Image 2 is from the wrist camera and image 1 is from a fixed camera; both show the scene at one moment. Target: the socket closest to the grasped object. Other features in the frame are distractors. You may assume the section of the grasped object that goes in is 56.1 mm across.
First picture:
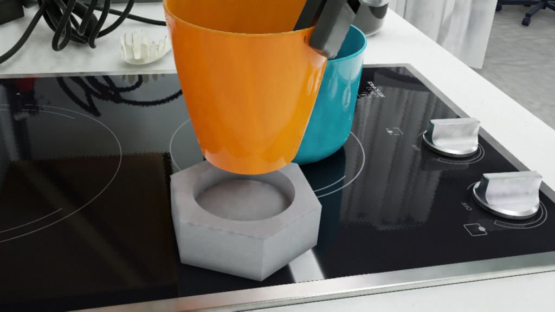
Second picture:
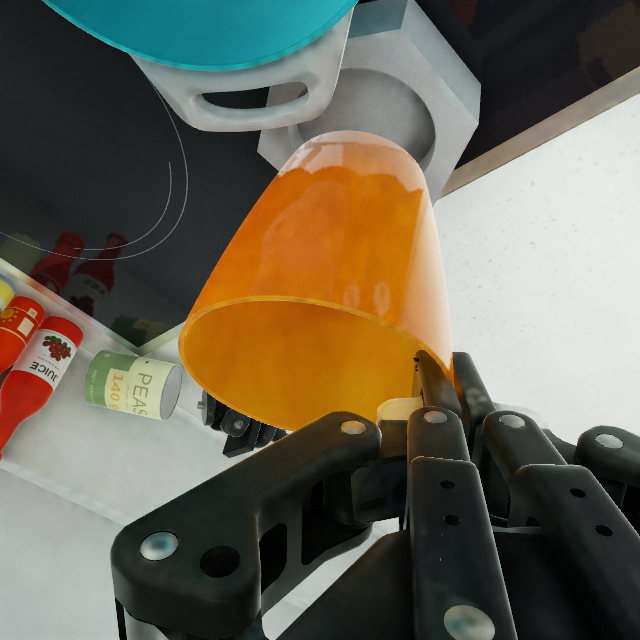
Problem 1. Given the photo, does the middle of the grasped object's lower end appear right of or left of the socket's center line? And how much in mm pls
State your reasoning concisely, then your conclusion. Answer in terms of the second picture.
Leading end at x=355, y=188, socket at x=360, y=139
Gap along the axis ≈ 28.5 mm
Pushed straight in, it lands at x=367, y=141
Its miss has a component of 7.4 px right
Scale that way ≈ 2.6 px/mm
Offset = 7.4 / 2.6 = 2.8 mm
Answer: Right, 2.8 mm
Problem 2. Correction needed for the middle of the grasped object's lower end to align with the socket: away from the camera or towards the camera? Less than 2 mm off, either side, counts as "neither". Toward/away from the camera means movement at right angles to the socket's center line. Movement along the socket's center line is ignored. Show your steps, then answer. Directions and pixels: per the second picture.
The second picture: leading end at x=355, y=188, socket at x=360, y=139
The first picture: leading end at x=249, y=147, socket at x=244, y=189
Let g be the gap along the axis, d the offset away from the second picture's camera, and s the offset to the right in the second picture
s ≈ 2.8 mm
In the second picture it looks 16.3 mm out along the axis: 0.57 g + 0.82 d - 0.01 s = 16.3
In the first picture it looks 22.4 mm out along the axis: 0.82 g - 0.43 d - 0.37 s = 22.4
Solving: g = 28.6 mm, d = 0.0 mm
Answer: neither
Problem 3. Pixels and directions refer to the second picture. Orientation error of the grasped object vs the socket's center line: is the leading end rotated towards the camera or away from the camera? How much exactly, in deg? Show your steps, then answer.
If it were straight, the grasped object would be seen about 39° from end-on
It's seen about 44° from end-on
Its back end leans 44 - 39 = 5° away from the camera, so its leading end points towards the camera
Answer: Towards, 5°
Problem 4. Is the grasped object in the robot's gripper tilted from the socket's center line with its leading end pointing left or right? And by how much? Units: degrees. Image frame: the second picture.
Left, 1°
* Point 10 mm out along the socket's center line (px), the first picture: x=244, y=174
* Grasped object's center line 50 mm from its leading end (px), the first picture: x=250, y=60
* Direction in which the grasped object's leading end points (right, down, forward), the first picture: [-0.03, 0.82, 0.57]
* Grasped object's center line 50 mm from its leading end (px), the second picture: x=329, y=299
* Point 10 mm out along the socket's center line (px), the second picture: x=356, y=154
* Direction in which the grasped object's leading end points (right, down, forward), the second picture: [0.19, -0.81, 0.55]
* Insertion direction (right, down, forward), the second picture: [0.20, -0.77, 0.61]
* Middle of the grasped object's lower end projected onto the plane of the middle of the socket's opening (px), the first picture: x=247, y=191
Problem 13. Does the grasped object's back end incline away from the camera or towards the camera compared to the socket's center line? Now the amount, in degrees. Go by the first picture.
Towards, 4°
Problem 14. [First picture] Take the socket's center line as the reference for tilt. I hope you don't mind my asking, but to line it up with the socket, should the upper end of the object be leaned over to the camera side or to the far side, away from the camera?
Far side
